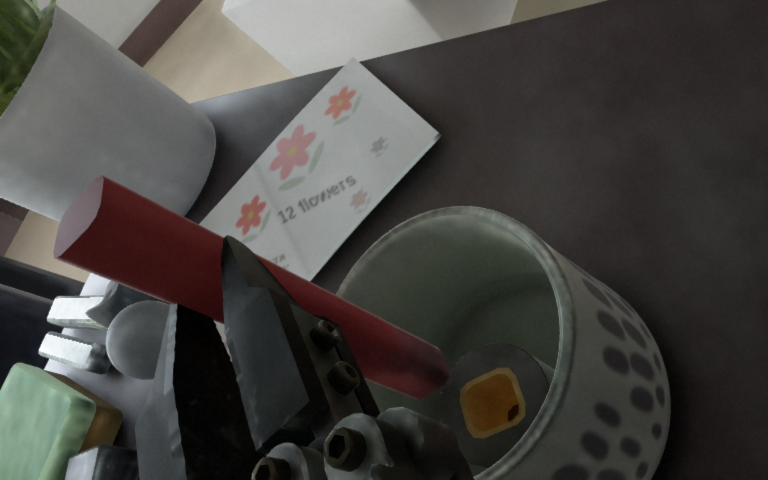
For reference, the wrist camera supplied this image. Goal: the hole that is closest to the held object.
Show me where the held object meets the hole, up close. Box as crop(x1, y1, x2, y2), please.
crop(310, 240, 550, 480)
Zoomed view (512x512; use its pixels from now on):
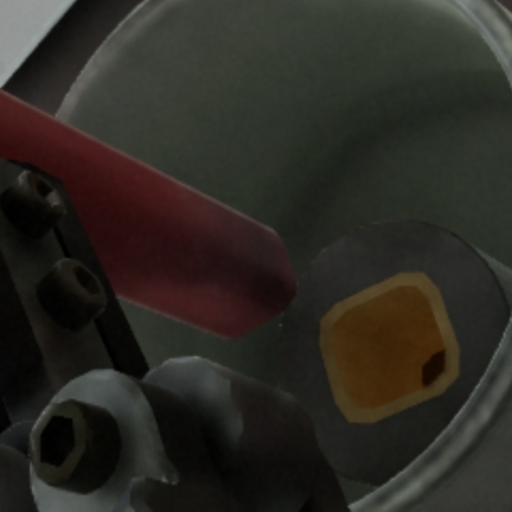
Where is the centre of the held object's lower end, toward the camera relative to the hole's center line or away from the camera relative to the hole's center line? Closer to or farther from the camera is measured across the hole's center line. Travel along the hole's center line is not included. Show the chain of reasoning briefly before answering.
Leading end at (249, 283), hole at (386, 346)
Gap along the axis ≈ 24.6 mm
Pushed straight in, it lands at (326, 319)
Its miss has a component of 65.6 px away from the camera
Scale that way ≈ 5.21 px/mm
Offset = 65.6 / 5.21 = 12.6 mm
Answer: away
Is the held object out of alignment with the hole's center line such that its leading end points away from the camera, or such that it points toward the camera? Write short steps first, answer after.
Leading end at (249, 283)
30 mm back along its center line: (128, 229)
If it were straight, that would be at (133, 230)
The difference has a component of 4.7 px away from the camera
At about 5.18 px/mm, that's 4.7 / 5.18 = 0.9 mm
Its rear end leans asin(0.9 / 30) = 2° that way, so its leading end points toward the camera
Answer: toward
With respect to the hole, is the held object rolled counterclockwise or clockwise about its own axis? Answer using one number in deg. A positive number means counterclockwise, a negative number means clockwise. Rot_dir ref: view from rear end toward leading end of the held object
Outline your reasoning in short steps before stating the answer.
Across its leading end, its midline runs from (209, 308) to (289, 258)
Matched to the hole, that would run from (208, 304) to (290, 262)
So it's rolled about 5° counterclockwise
Answer: 5
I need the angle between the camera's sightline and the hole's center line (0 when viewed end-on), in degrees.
30°
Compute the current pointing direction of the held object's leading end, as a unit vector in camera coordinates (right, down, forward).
[0.62, 0.41, 0.67]
